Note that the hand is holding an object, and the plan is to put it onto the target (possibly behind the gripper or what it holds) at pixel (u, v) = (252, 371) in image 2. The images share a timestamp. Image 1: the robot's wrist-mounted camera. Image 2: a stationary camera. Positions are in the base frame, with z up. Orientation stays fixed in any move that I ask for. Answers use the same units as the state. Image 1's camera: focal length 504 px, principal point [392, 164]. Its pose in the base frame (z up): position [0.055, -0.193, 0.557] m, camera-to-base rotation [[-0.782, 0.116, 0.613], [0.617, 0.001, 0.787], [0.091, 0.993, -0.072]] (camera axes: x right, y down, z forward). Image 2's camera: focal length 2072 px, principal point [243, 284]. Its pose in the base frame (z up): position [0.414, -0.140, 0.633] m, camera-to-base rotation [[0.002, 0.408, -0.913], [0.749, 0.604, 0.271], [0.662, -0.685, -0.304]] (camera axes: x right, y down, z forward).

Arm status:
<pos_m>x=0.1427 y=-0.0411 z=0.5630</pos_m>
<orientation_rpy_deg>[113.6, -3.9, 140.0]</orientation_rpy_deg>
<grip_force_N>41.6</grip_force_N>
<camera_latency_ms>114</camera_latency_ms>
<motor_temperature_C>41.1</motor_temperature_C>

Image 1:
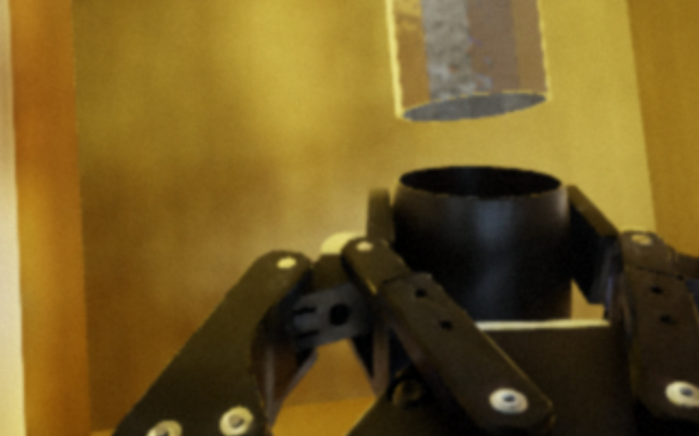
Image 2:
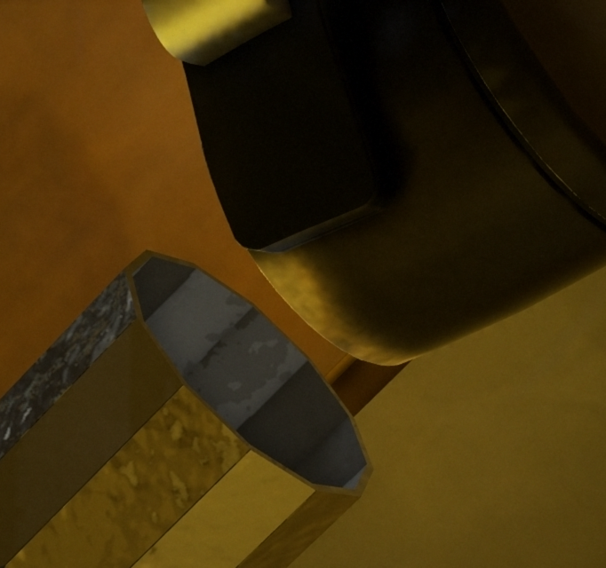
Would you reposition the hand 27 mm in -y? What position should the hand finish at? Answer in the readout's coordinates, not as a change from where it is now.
x=0.1427 y=-0.0681 z=0.5630
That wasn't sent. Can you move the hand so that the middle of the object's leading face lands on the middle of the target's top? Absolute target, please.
x=0.1470 y=-0.0321 z=0.5398
